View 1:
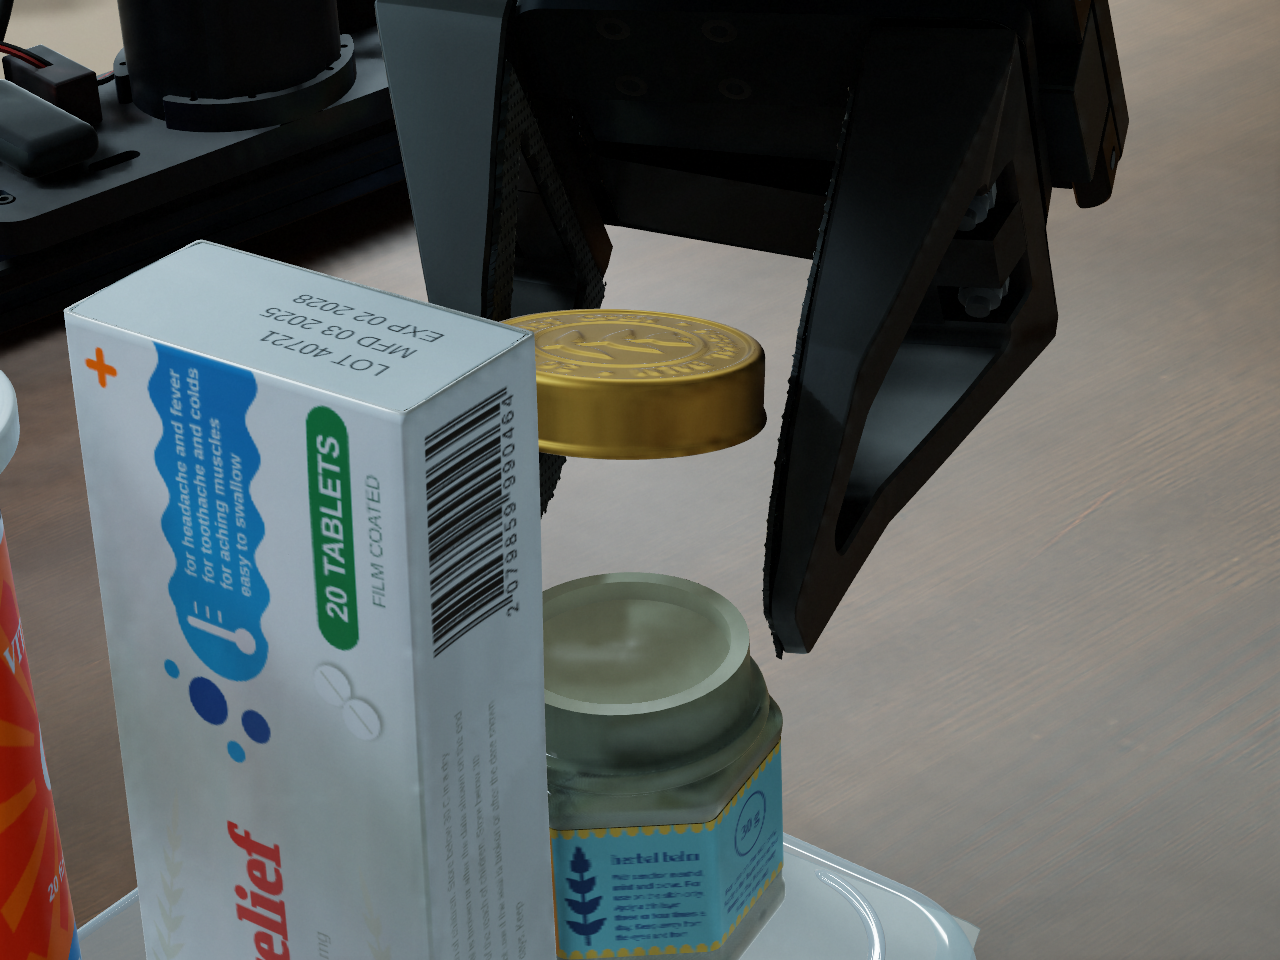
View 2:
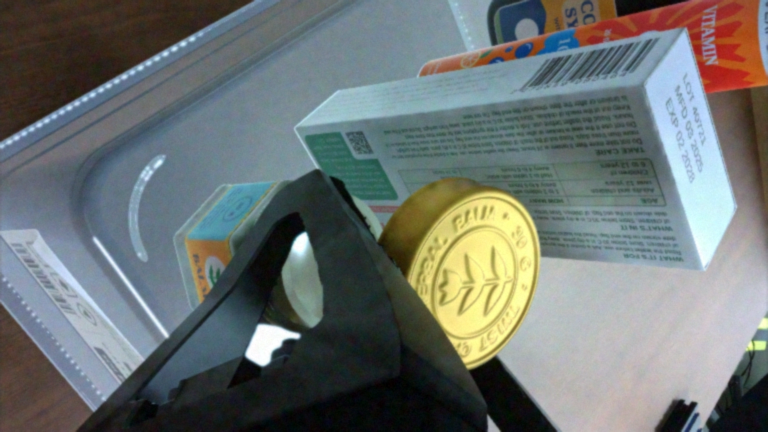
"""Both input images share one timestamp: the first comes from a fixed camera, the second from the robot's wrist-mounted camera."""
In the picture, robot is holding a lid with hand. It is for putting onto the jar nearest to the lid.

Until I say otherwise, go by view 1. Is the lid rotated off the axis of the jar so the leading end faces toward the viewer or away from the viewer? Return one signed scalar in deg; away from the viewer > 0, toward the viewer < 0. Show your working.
If it were straight, the lid would be seen about 60° from end-on
It's seen about 74° from end-on
Its tail end leans 74 - 60 = 14° away from the viewer, so its leading end points toward the viewer
=> -14

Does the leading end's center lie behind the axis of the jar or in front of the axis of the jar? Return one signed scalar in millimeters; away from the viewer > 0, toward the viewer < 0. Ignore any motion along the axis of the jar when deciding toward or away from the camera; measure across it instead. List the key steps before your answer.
View 1: leading end at (615, 418), jar at (622, 640)
View 2: leading end at (443, 269), jar at (338, 261)
Let g be the gap along the axis, d the offset away from view 1's camera, and s the offset to the right in view 1
s ≈ 0.8 mm
In view 1 it looks 29.6 mm out along the axis: 0.83 g + 0.56 d = 29.6
In view 2 it looks 0.1 mm across the axis (down is positive): 0.99 d - 0.16 s = 0.1
Solving: g = 35.5 mm, d = 0.2 mm
=> 0.2
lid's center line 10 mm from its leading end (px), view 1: (617, 345)
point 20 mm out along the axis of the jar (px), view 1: (615, 518)
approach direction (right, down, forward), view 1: [0.04, 0.86, 0.51]
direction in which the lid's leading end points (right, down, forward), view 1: [-0.03, 0.95, 0.30]
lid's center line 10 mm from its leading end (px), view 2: (476, 282)
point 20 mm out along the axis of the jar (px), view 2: (394, 265)
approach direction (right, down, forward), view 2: [-0.70, 0.00, 0.71]
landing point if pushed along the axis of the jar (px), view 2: (336, 261)
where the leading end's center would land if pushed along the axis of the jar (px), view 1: (627, 639)

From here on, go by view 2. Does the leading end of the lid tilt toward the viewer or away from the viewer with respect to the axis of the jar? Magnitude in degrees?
7 degrees away
